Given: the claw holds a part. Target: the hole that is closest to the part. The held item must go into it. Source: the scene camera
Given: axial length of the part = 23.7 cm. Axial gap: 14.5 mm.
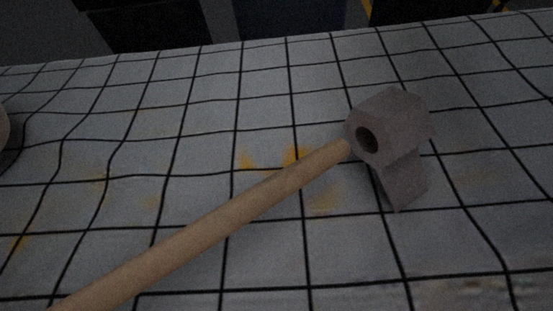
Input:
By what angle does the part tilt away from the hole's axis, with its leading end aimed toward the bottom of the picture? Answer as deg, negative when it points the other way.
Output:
-1
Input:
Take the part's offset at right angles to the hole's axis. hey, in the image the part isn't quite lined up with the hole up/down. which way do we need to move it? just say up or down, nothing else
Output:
down
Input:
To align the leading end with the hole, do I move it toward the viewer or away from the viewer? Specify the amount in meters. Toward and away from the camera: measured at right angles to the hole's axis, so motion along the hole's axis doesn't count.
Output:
away, 0.0029 m
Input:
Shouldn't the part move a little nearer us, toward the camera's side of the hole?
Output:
No
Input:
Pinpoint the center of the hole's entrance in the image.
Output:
(366, 140)
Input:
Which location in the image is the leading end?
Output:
(344, 145)
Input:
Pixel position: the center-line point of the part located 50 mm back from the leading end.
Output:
(265, 194)
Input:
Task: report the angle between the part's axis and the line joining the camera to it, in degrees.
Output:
62 degrees
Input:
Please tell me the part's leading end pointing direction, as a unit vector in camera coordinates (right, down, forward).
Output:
[0.84, -0.48, 0.23]
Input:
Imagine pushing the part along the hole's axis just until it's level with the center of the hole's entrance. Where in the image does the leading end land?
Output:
(365, 133)
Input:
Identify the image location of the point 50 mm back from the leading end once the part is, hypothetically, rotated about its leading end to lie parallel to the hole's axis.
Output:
(264, 192)
